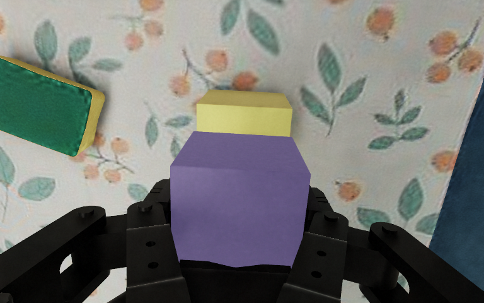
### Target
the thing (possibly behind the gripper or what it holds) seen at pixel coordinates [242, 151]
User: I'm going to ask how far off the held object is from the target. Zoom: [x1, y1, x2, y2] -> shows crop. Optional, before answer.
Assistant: [120, 20, 360, 260]
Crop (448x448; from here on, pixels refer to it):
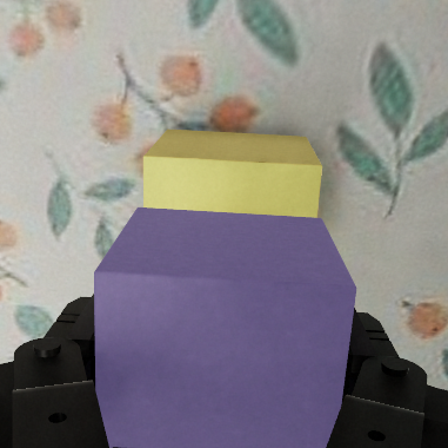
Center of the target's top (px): [228, 245]
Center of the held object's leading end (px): [224, 298]
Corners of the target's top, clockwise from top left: [142, 155], [323, 164], [306, 327], [142, 317]
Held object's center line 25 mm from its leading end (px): [222, 338]
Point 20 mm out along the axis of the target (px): [226, 263]
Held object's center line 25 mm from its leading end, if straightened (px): [220, 341]
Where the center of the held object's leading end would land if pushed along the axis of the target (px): [232, 220]
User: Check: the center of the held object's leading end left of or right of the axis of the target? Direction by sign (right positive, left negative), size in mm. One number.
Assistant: +1
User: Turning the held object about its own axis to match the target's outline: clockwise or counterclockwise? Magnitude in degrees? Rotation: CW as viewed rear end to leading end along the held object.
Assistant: 0.5° counterclockwise
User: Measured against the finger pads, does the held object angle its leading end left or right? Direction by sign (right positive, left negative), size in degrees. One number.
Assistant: 0.0
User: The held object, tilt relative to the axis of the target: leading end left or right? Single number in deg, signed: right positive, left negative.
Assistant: -0.8
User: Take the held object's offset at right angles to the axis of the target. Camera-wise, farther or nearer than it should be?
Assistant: Nearer
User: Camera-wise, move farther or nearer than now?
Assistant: Farther
